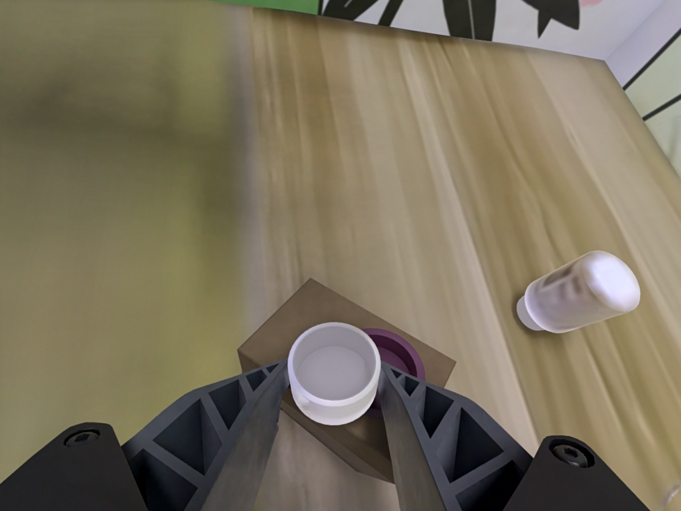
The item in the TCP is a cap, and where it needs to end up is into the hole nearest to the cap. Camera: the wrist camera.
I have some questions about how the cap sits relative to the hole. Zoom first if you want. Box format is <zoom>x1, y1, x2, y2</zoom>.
<zoom>140, 191, 460, 511</zoom>
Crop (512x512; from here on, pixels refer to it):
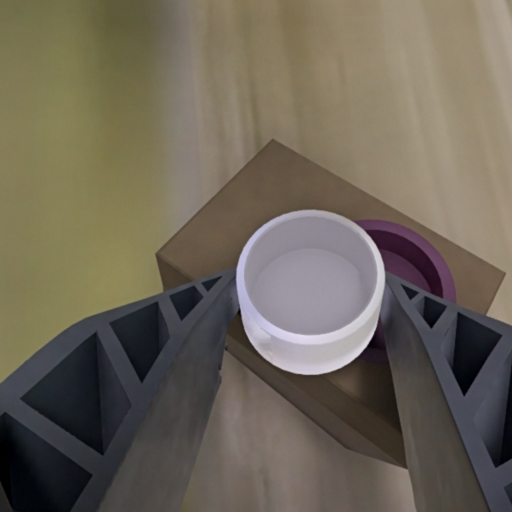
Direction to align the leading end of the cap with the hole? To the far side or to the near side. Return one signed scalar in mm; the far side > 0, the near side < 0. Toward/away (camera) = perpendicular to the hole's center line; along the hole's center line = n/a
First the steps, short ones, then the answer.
Leading end at (310,305), hole at (379,284)
Gap along the axis ≈ 12.1 mm
Pushed straight in, it lands at (306,331)
Its miss has a component of 64.3 px to the near side
Scale that way ≈ 4.21 px/mm
Offset = 64.3 / 4.21 = 15.3 mm
=> 15.3
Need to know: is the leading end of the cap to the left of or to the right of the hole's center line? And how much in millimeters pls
13.4 mm left
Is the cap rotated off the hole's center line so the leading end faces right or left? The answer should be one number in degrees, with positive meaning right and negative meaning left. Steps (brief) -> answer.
Leading end at (310,305)
10 mm back along its center line: (310,281)
If it were straight, that would be at (313,281)
The difference has a component of 3.1 px left
At about 5.28 px/mm, that's 3.1 / 5.28 = 0.6 mm
Its rear end leans asin(0.6 / 10) = 3° that way, so its leading end points right
=> 3
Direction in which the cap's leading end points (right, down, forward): [-0.02, 0.72, 0.70]
